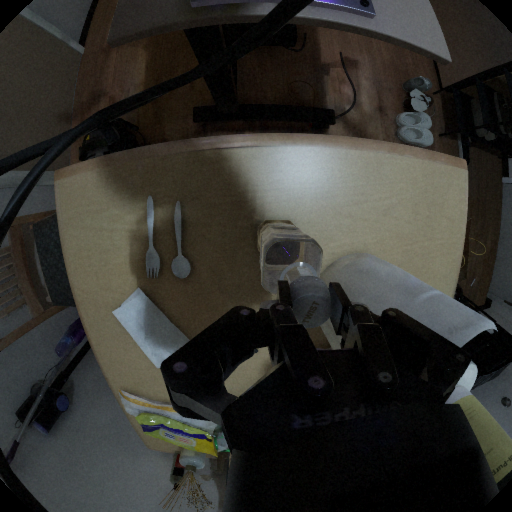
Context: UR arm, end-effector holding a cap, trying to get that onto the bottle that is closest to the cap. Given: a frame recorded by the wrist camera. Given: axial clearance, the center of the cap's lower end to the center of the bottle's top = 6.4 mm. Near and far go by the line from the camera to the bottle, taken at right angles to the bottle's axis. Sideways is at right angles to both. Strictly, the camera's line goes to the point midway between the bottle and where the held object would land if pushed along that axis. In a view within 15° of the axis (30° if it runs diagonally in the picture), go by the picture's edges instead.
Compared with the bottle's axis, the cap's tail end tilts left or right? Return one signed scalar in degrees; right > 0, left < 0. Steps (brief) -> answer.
Leading end at (307, 294)
20 mm back along its center line: (310, 311)
If it were straight, that would be at (313, 307)
The difference has a component of 4.6 px left
At about 1.52 px/mm, that's 4.6 / 1.52 = 3.0 mm
Its tail end leans asin(3.0 / 20) = 9° that way, so its leading end points right
Answer: -9
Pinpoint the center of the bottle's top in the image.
(303, 290)
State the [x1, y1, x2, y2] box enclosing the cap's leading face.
[285, 275, 328, 311]
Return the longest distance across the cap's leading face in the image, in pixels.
43
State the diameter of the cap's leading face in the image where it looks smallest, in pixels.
35
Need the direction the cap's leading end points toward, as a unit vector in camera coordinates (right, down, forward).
[0.07, -0.42, 0.91]
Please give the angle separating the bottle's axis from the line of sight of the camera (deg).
27
